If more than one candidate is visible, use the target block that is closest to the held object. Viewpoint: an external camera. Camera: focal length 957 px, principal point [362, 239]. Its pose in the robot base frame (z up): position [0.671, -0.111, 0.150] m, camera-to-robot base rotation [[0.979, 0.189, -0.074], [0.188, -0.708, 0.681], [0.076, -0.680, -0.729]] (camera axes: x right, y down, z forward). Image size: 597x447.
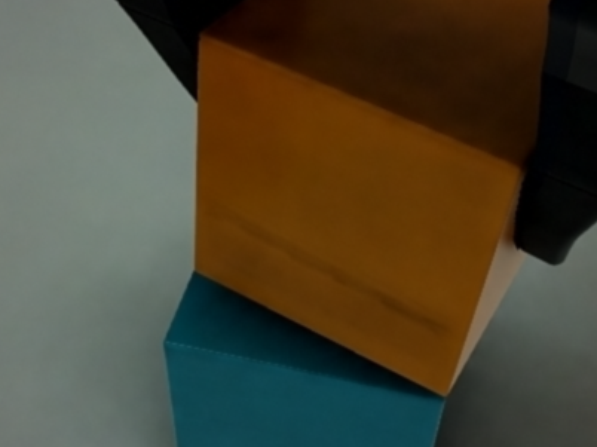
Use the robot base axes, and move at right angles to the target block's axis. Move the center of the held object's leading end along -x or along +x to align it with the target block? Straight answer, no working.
-x
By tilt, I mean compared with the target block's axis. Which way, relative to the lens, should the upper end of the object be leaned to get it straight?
Toward the lens
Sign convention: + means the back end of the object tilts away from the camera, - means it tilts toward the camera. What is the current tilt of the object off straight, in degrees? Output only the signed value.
+3
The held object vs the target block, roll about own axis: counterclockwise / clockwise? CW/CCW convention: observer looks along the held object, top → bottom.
Clockwise
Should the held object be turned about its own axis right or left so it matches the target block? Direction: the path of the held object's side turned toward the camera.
Right
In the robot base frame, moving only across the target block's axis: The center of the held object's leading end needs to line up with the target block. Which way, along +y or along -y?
-y
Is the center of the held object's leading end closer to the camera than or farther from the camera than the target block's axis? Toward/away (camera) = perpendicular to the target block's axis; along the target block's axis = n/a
Farther
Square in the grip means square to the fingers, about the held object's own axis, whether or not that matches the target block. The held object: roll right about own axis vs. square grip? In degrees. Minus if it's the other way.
-1
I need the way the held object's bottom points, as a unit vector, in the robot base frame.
[-0.05, -0.06, -1.00]
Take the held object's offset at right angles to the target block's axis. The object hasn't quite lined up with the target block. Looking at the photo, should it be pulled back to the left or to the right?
It should be pulled back to the left.
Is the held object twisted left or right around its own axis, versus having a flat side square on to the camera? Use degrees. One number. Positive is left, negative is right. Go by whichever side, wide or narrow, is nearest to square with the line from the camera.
+18
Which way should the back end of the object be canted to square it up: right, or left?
It should be canted left.
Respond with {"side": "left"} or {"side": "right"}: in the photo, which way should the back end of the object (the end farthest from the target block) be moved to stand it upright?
{"side": "left"}
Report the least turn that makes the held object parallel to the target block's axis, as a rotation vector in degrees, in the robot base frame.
[3, -3, 0]
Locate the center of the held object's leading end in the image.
[378, 248]
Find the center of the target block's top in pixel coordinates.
[332, 267]
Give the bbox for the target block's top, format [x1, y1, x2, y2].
[159, 156, 477, 403]
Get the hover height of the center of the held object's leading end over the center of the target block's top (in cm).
0.31 cm
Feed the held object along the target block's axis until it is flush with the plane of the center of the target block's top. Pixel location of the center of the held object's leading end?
[376, 262]
